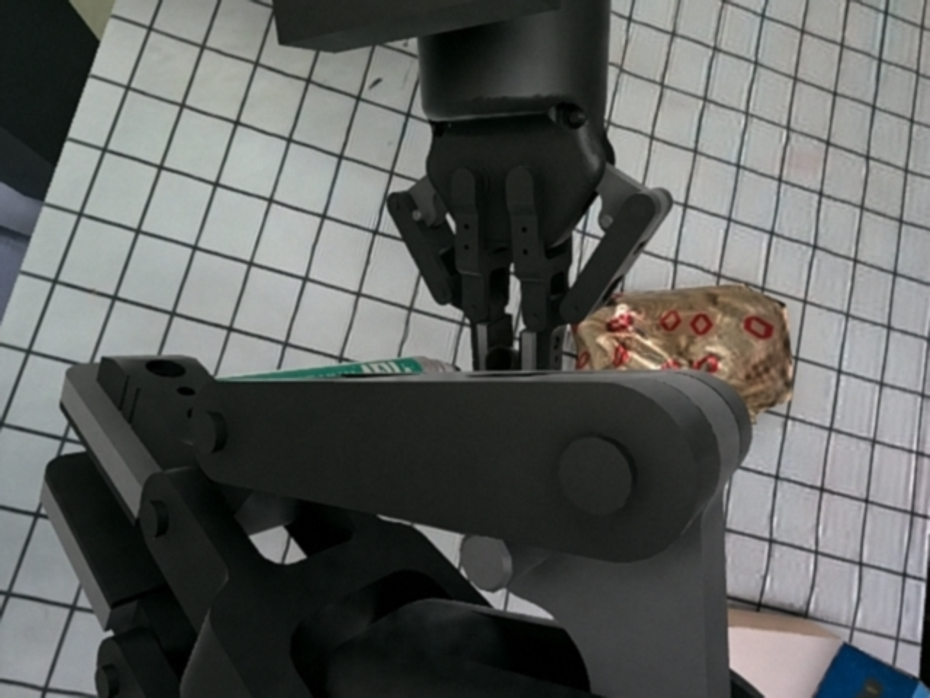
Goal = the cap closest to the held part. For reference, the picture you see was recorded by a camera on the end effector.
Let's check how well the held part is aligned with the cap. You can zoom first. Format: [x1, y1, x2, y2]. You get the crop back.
[440, 290, 590, 440]
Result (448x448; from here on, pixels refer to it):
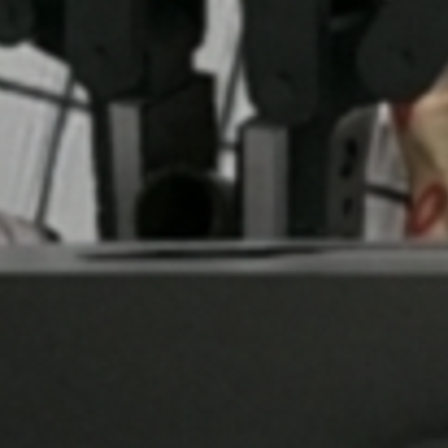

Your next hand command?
Tilt the held part's rear end 9.7° toward the top of the picture and 2.9° away from the viewer, pivoting on its leading end. Move the held part 6.9 mm toward the top of the picture and 2.6 mm toward the viewer. Then guide it straight in.

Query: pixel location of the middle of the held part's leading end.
(59, 239)

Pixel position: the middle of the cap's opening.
(175, 214)

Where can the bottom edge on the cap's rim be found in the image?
(167, 256)

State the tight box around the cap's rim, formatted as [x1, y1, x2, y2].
[138, 173, 213, 256]

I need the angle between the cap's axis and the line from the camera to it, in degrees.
28.7°

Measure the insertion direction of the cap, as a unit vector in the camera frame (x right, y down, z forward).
[0.52, 0.12, 0.84]

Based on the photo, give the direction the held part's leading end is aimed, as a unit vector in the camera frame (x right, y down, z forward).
[0.51, -0.05, 0.86]

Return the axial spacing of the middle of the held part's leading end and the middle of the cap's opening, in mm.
27.1 mm

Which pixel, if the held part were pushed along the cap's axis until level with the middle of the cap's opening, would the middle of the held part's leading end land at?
(153, 255)
